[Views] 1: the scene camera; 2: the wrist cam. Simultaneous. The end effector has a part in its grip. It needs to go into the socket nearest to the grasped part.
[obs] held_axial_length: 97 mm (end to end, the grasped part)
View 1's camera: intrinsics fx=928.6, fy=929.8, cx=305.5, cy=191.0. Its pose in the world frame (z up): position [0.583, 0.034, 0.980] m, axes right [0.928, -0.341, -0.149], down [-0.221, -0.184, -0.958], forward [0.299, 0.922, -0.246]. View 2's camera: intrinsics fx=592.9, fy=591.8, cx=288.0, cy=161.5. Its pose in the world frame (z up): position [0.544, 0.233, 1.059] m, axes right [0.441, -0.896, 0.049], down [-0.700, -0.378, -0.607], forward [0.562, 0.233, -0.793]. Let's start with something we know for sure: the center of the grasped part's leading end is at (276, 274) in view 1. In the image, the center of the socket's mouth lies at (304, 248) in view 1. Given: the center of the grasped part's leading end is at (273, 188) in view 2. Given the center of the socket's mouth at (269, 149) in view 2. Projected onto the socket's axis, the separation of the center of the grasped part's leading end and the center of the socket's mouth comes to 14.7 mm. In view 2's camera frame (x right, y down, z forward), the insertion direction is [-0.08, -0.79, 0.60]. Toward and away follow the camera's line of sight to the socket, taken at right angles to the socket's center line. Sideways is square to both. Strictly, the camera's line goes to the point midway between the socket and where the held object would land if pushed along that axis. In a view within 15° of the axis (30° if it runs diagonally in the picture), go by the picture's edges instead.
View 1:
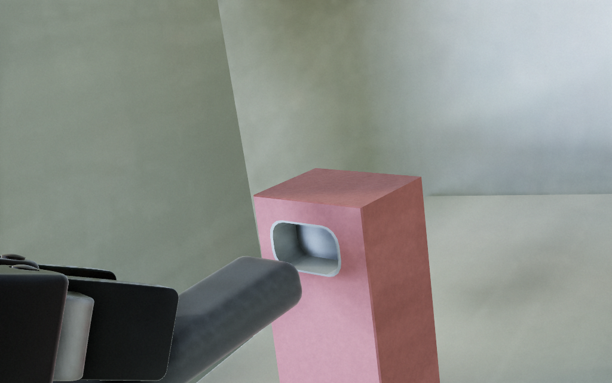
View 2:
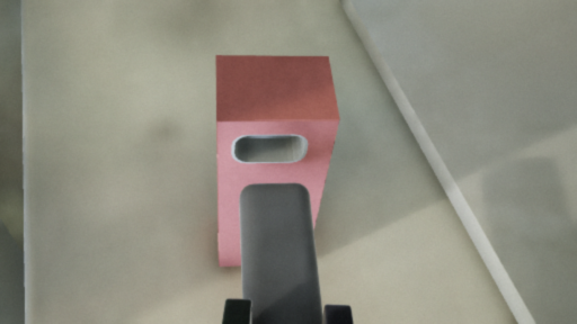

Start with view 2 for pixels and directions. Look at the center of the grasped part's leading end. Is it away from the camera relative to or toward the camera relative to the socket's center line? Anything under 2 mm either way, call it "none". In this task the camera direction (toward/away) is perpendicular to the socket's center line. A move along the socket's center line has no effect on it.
Away

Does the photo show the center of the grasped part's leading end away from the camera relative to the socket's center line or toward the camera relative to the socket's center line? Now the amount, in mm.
Away, 3 mm
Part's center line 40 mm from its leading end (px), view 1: (179, 339)

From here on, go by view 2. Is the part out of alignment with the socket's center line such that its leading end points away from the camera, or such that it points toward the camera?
Toward

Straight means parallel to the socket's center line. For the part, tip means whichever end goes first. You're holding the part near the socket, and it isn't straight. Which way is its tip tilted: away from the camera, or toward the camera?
toward
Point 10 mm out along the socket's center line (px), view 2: (271, 171)
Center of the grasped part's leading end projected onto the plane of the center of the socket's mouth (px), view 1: (307, 257)
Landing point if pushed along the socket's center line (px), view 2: (270, 154)
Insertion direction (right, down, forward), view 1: [0.62, -0.28, 0.73]
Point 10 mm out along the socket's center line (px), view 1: (283, 259)
